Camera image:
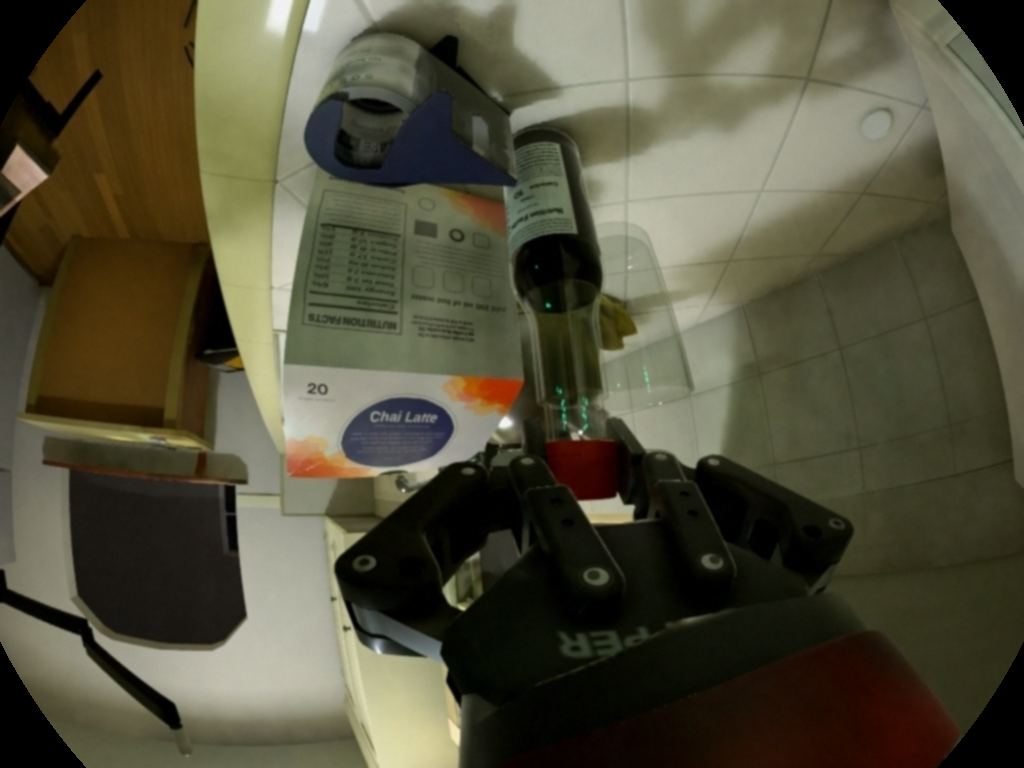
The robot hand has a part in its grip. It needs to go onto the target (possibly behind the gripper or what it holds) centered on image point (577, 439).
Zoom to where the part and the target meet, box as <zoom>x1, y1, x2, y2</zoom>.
<zoom>530, 390, 650, 510</zoom>
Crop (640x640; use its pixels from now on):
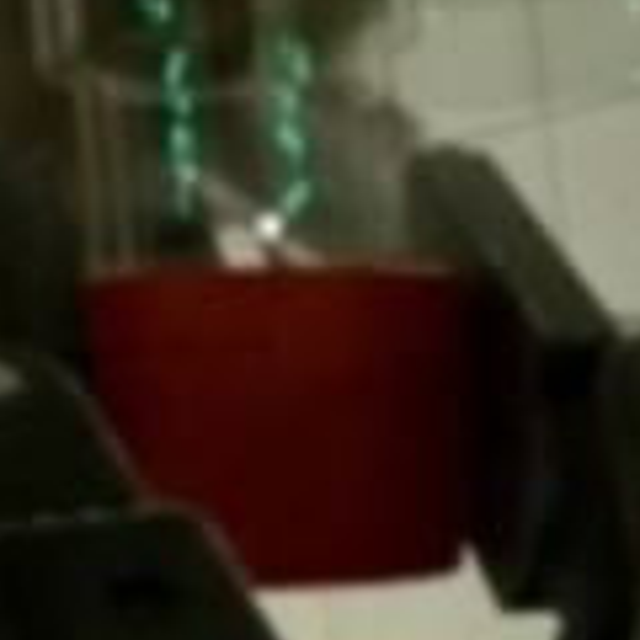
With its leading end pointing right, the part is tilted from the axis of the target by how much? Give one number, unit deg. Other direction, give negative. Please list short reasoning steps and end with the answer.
Leading end at (252, 284)
20 mm back along its center line: (257, 547)
If it were straight, that would be at (275, 546)
The difference has a component of 18.0 px left
At about 13.32 px/mm, that's 18.0 / 13.32 = 1.4 mm
Its rear end leans asin(1.4 / 20) = 4° that way, so its leading end points right
Final answer: 4
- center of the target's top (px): (251, 262)
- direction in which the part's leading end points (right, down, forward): [0.00, -0.97, 0.23]
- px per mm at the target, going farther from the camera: 1.1
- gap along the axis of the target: 2.6 mm
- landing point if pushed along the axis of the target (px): (249, 250)
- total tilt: 4°
